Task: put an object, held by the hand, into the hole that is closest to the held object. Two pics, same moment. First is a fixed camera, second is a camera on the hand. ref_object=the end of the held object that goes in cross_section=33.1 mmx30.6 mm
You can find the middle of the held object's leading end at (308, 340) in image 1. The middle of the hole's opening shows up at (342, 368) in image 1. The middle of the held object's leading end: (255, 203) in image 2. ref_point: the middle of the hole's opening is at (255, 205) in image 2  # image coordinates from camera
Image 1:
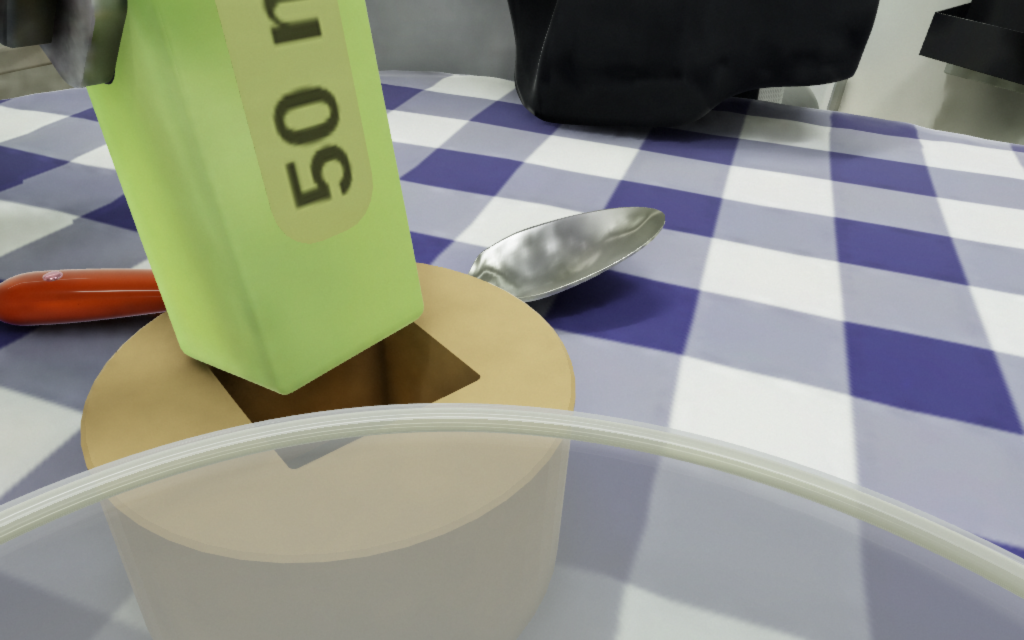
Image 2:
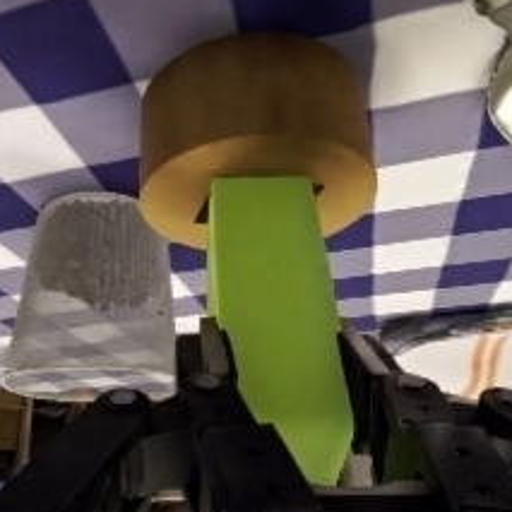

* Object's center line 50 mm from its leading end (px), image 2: (270, 333)

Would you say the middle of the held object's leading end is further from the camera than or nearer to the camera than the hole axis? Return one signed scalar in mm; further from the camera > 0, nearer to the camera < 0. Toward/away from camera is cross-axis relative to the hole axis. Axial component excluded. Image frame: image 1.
5

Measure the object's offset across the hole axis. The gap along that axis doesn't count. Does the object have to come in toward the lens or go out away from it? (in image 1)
in
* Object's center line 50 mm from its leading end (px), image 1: (229, 46)
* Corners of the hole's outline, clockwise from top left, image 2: (218, 174), (326, 185), (286, 231), (193, 223)

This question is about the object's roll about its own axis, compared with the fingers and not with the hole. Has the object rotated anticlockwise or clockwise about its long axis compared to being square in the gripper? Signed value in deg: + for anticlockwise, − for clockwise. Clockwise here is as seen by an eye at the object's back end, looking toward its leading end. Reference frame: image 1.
1

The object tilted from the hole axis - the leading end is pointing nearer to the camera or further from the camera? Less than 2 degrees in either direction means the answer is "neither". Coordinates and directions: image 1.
Nearer

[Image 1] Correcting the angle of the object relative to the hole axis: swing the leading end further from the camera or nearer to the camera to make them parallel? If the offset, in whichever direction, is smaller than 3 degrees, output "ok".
Further
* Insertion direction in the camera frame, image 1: [-0.04, 0.84, 0.55]
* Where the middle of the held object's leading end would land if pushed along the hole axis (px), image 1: (310, 355)
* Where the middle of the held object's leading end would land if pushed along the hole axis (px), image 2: (254, 195)

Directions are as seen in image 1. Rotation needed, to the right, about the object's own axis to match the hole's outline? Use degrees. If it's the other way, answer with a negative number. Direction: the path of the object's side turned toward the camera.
-11

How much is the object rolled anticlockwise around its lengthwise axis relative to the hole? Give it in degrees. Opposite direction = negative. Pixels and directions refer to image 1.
11
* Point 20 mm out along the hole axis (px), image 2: (259, 256)
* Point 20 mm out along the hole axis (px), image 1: (332, 269)
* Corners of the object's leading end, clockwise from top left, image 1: (186, 361), (323, 293), (425, 321), (286, 404)

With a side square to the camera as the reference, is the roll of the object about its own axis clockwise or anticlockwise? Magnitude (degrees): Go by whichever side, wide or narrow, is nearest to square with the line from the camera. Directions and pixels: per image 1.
Anticlockwise, 32 degrees

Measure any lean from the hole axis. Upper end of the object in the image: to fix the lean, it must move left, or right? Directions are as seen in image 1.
right

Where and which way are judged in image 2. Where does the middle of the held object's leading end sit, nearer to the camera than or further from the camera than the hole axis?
Nearer

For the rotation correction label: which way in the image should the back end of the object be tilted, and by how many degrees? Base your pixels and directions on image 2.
Left, 2°

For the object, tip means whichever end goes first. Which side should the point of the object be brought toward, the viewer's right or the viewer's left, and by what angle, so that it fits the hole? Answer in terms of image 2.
The viewer's right, 2°

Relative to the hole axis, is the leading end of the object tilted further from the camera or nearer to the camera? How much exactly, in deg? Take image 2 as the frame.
Further, 11 degrees
